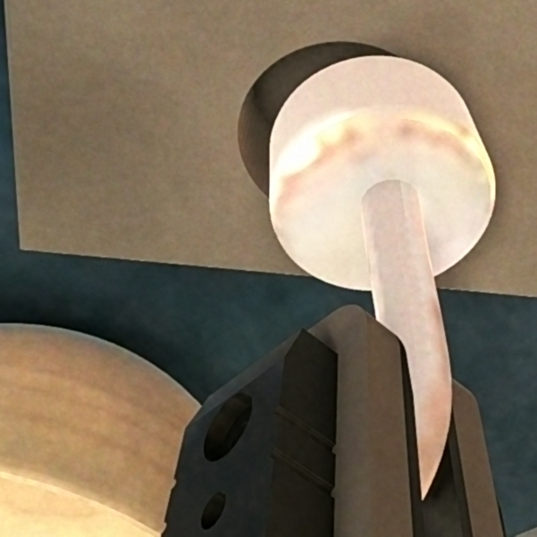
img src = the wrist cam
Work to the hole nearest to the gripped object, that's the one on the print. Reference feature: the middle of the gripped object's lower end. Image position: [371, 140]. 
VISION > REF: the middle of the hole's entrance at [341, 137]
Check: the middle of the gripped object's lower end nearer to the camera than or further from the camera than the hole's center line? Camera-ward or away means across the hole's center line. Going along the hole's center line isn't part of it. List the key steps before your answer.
Leading end at [371, 140], hole at [341, 137]
Gap along the axis ≈ 2.4 mm
Pushed straight in, it lands at [370, 133]
Its miss has a component of 3.4 px nearer to the camera
Scale that way ≈ 5.64 px/mm
Offset = 3.4 / 5.64 = 0.6 mm
Final answer: nearer
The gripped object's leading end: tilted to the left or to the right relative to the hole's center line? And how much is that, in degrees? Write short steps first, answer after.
Leading end at [371, 140]
50 mm back along its center line: [426, 425]
If it were straight, that would be at [387, 397]
The difference has a component of 39.9 px to the right
At about 10.51 px/mm, that's 39.9 / 10.51 = 3.8 mm
Its back end leans asin(3.8 / 50) = 4° that way, so its leading end points to the left
Final answer: 4° left
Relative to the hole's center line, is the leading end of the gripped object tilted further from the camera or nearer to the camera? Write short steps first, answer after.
Leading end at [371, 140]
50 mm back along its center line: [426, 425]
If it were straight, that would be at [387, 397]
The difference has a component of 31.6 px further from the camera
At about 7.72 px/mm, that's 31.6 / 7.72 = 4.1 mm
Its back end leans asin(4.1 / 50) = 5° that way, so its leading end points nearer to the camera
Final answer: nearer
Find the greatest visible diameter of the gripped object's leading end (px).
199
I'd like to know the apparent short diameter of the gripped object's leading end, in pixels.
165
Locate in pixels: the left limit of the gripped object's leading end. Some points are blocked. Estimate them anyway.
[271, 147]
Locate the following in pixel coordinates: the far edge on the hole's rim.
[344, 224]
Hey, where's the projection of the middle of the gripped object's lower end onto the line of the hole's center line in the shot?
[341, 145]
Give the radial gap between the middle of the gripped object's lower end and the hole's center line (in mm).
4.7
